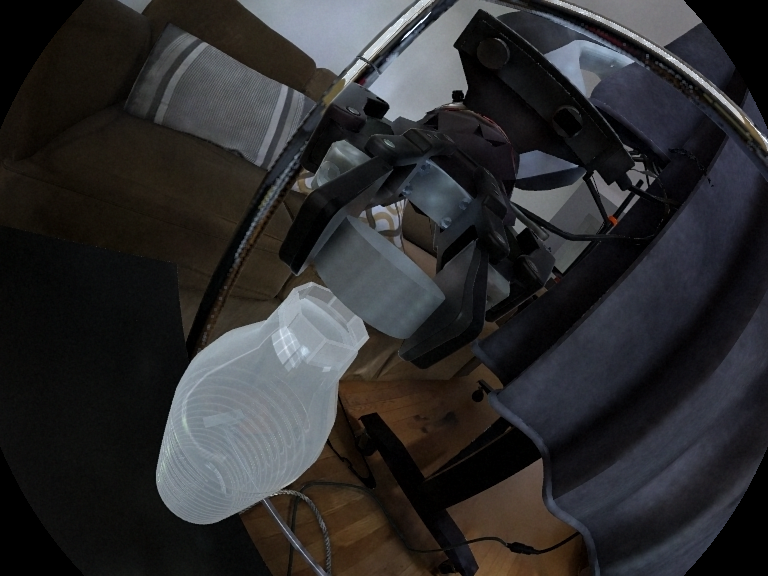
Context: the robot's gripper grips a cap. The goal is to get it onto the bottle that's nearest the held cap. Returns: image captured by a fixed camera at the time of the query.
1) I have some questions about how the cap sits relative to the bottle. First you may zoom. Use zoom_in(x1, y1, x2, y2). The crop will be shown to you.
zoom_in(250, 230, 440, 420)
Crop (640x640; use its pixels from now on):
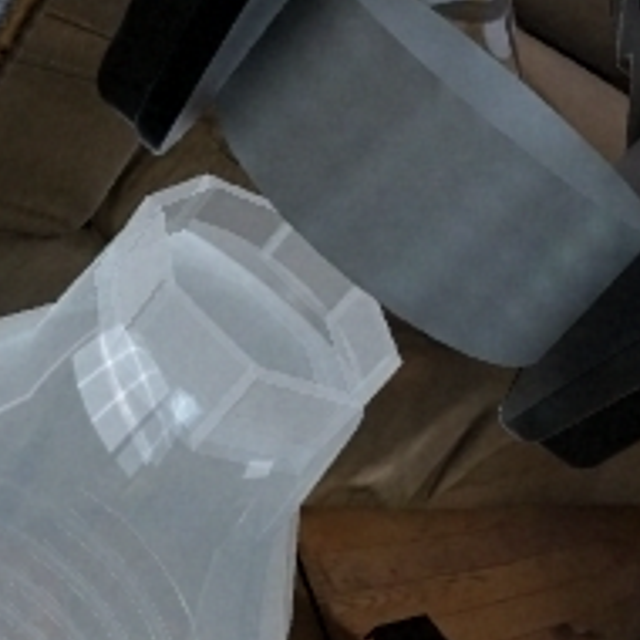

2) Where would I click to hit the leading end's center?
(387, 215)

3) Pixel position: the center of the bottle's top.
(277, 283)

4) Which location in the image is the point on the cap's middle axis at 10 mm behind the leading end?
(478, 108)

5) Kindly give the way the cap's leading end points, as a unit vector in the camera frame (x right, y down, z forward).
[-0.64, 0.74, 0.23]

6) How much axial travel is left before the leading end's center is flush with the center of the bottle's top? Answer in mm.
12 mm

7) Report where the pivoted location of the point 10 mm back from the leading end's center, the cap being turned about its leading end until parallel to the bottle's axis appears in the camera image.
(477, 112)

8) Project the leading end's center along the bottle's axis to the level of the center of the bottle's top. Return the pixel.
(293, 323)

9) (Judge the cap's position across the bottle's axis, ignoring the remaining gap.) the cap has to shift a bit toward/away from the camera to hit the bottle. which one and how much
away, 3 mm

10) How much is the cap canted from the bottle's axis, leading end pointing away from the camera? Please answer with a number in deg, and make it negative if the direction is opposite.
-6

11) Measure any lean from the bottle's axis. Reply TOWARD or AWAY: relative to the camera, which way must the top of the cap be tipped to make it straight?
TOWARD

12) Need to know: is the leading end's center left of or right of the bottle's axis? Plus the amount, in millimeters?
Right, 3 mm
